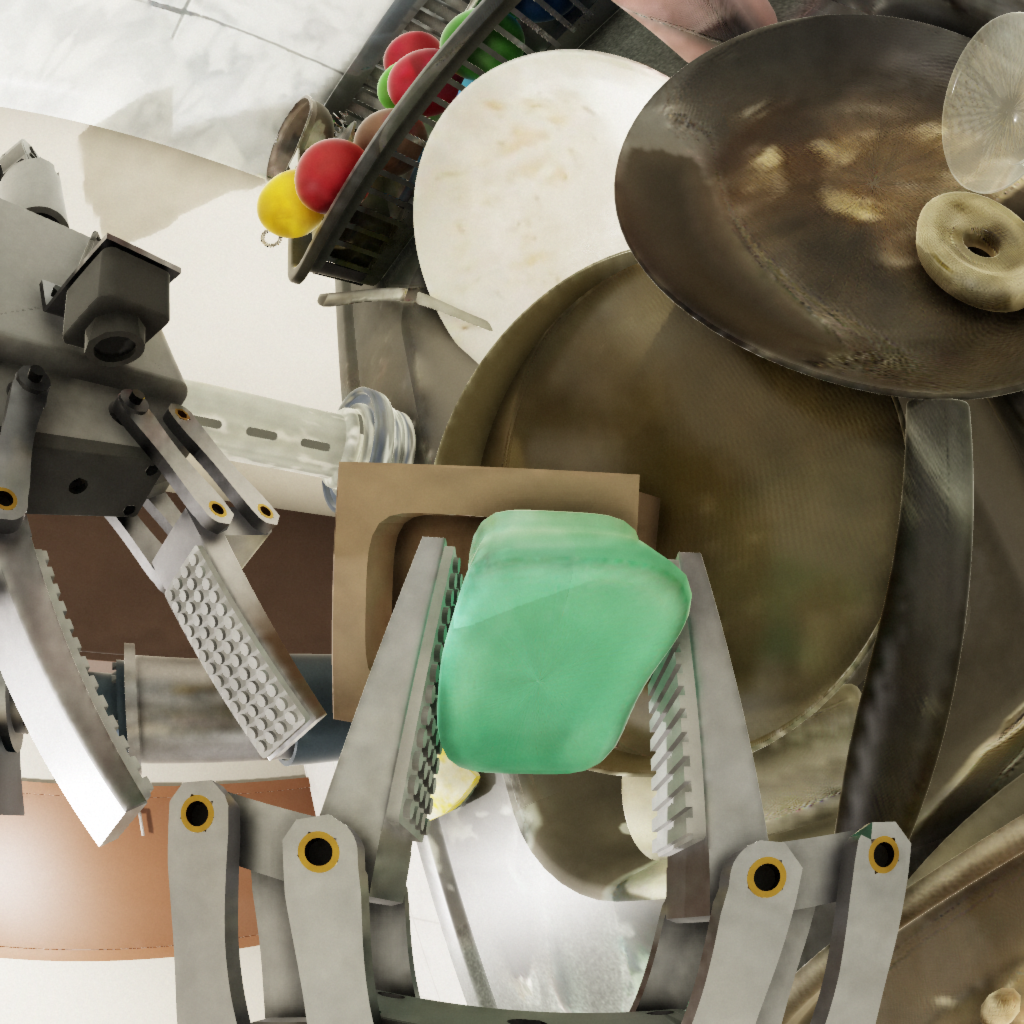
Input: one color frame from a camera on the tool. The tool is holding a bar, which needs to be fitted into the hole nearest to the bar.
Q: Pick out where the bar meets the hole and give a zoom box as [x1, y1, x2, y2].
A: [230, 320, 810, 900]
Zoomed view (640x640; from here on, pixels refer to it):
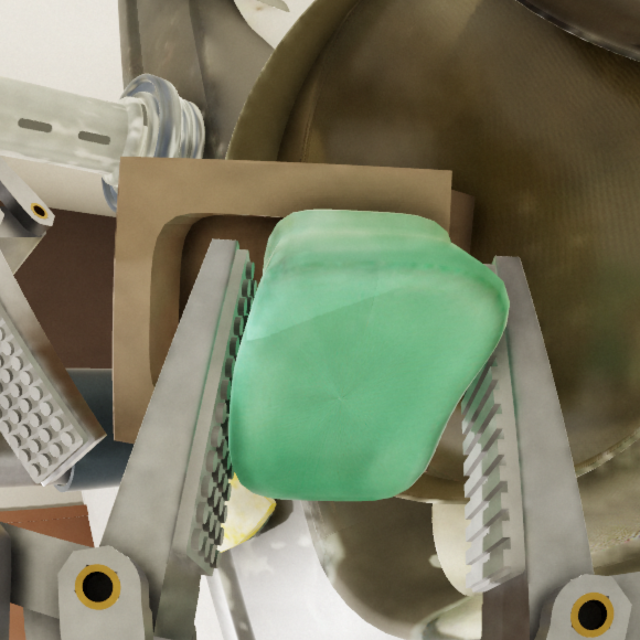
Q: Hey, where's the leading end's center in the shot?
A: (355, 318)
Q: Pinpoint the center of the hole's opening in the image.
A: (234, 318)
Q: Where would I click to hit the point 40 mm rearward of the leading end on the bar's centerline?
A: (357, 390)
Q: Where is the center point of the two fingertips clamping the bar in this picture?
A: (363, 295)
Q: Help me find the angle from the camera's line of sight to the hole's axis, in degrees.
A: 16 deg
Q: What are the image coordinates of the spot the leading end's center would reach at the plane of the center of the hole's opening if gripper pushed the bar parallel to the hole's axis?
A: (355, 315)
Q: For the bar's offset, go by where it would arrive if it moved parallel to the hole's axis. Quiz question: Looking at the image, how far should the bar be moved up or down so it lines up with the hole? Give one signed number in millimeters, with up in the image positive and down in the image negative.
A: -1.2 mm
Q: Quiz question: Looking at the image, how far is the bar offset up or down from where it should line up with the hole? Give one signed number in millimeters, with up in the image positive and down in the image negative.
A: +1.2 mm
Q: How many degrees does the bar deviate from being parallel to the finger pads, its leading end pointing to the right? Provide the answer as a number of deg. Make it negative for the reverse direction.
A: 0
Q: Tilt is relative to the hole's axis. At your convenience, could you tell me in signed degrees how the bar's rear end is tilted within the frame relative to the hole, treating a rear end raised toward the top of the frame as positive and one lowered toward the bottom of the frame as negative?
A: -7°
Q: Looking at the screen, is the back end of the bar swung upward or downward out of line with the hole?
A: downward
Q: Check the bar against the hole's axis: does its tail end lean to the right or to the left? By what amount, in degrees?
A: right, 1 deg
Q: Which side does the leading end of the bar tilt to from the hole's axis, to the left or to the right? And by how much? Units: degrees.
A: left, 1 deg
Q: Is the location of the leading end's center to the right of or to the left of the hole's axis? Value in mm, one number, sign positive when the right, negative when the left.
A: 27.5
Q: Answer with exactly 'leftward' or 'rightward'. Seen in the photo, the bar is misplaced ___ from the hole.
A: rightward
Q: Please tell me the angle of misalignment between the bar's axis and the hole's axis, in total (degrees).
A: 7 deg
